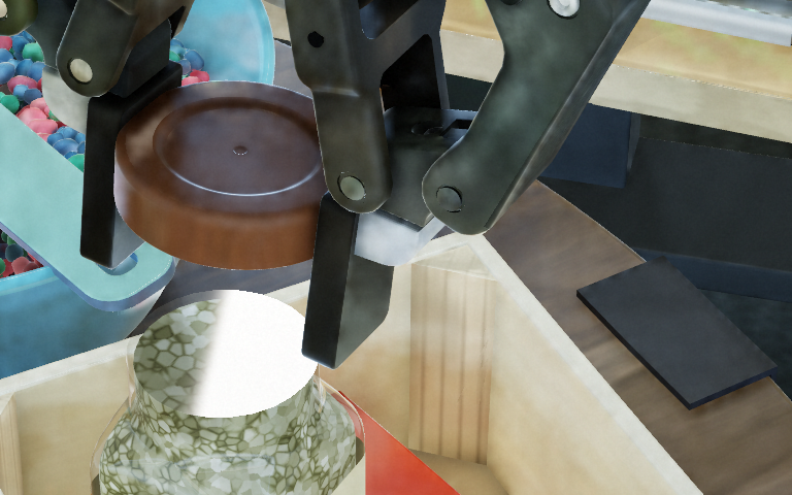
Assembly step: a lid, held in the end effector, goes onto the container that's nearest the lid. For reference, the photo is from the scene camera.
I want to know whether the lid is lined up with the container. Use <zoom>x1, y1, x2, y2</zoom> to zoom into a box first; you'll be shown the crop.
<zoom>0, 15, 480, 495</zoom>
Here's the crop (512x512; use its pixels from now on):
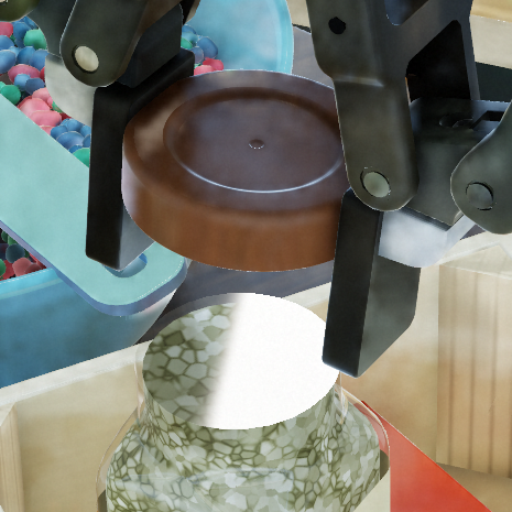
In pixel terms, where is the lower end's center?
(253, 195)
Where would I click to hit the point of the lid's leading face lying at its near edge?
(256, 274)
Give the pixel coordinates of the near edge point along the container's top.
(239, 429)
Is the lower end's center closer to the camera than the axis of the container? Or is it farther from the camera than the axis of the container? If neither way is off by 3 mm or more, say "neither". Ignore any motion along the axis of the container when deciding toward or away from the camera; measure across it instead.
neither
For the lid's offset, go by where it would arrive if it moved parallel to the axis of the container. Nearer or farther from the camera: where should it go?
nearer
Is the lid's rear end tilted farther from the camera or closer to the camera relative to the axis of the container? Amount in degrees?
farther, 3°
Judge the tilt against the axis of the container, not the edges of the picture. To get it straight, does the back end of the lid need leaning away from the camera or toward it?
Toward the camera
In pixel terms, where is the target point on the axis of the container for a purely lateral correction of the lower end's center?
(232, 202)
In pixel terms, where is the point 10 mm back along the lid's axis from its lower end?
(256, 147)
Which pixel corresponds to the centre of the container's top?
(237, 358)
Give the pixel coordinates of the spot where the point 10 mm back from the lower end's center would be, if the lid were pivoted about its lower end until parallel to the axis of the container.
(251, 149)
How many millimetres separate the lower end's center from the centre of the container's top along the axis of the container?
35.7 mm
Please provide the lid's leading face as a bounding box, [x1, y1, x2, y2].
[121, 120, 383, 273]
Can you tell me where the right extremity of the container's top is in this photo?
(342, 355)
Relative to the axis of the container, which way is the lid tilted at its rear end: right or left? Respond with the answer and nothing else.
right
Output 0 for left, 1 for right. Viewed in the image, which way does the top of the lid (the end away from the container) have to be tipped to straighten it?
0
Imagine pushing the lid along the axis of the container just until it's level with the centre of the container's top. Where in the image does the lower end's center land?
(257, 350)
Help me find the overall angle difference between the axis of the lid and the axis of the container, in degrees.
6°
